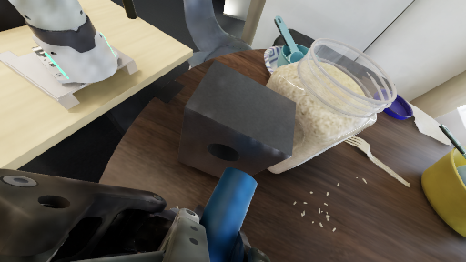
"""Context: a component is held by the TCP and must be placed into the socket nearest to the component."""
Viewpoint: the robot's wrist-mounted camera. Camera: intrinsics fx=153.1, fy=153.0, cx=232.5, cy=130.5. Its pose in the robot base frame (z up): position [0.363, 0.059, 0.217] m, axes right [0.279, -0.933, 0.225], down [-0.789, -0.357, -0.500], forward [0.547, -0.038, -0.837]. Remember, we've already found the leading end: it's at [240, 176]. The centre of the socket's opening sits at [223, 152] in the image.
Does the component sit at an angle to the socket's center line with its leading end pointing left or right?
right

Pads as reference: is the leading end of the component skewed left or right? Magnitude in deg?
1 degree right

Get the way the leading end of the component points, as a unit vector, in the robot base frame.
[0.99, -0.16, 0.04]

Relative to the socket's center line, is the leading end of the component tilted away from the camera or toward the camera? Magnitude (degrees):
1 degree toward

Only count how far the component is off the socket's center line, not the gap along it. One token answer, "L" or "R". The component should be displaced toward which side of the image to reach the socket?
L

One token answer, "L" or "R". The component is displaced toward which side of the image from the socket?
R

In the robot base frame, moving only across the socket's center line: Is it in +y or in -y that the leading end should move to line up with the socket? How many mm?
22 mm +y

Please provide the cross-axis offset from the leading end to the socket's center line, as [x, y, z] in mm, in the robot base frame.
[0.0, 21.6, 0.0]

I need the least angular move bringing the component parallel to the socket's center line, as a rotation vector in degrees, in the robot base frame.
[0, 2, 9]
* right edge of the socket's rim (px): [239, 158]
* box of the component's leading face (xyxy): [225, 166, 257, 185]
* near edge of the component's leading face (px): [243, 171]
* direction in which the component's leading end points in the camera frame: [0.44, -0.74, 0.51]
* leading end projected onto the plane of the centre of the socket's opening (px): [244, 161]
